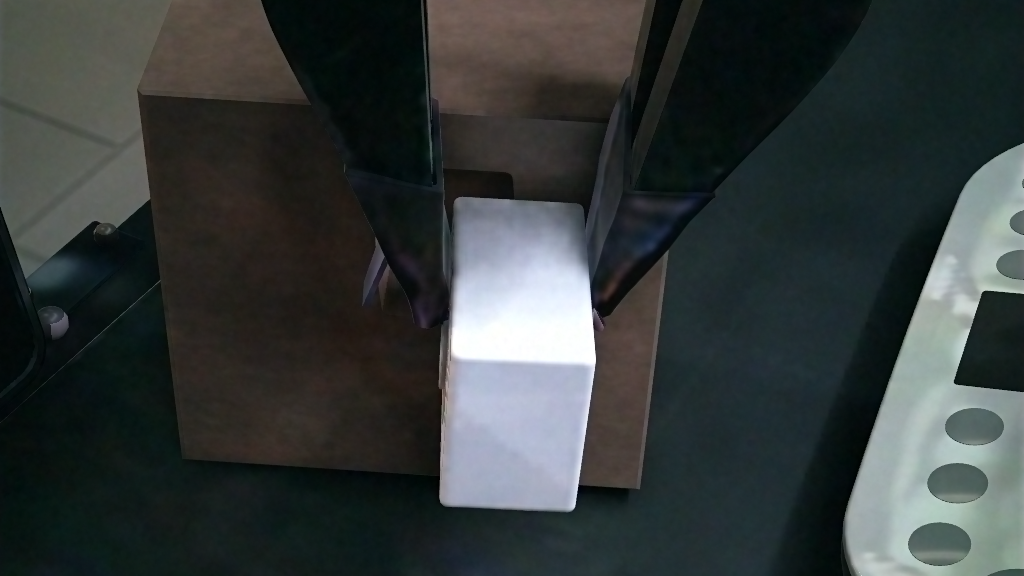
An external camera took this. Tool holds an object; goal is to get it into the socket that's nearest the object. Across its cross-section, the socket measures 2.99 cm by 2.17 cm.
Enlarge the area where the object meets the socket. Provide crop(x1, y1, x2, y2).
crop(200, 10, 700, 510)
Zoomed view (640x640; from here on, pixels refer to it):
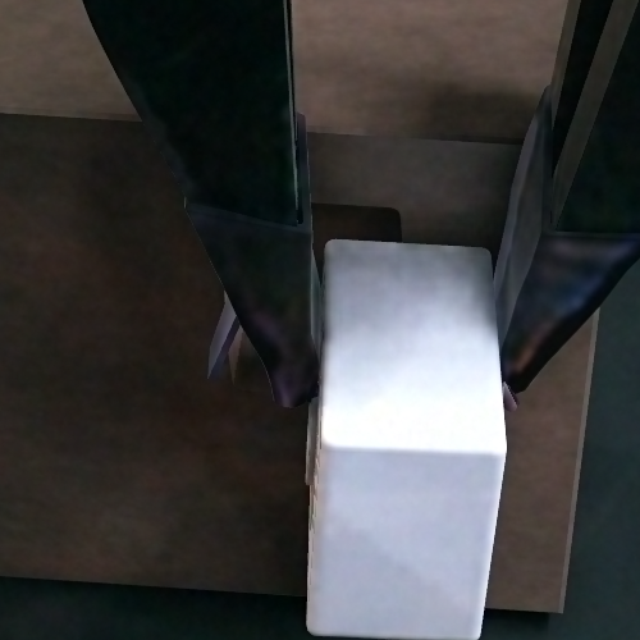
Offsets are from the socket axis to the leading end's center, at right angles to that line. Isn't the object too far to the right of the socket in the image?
Yes
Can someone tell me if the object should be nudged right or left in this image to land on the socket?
It should be nudged left.
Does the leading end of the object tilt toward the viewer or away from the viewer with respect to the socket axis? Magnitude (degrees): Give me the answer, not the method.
2.6 degrees away
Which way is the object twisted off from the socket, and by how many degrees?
Clockwise, 2.4°
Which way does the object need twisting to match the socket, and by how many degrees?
Counterclockwise, 2.4°
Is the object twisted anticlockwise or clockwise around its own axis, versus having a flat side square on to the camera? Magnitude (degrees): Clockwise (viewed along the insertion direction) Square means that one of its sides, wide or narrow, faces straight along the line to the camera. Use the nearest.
5.6 degrees clockwise
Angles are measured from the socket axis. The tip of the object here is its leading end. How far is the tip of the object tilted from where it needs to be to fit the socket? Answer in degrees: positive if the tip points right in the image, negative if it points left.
-3.8°
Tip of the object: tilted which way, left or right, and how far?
3.8° to the left
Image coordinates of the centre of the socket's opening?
(313, 302)
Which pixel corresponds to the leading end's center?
(398, 338)
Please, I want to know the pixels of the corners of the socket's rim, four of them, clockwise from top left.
(222, 197), (407, 208), (398, 400), (226, 389)
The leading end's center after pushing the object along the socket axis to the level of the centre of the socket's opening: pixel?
(401, 311)
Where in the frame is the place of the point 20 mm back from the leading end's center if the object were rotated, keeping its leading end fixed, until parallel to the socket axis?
(388, 451)
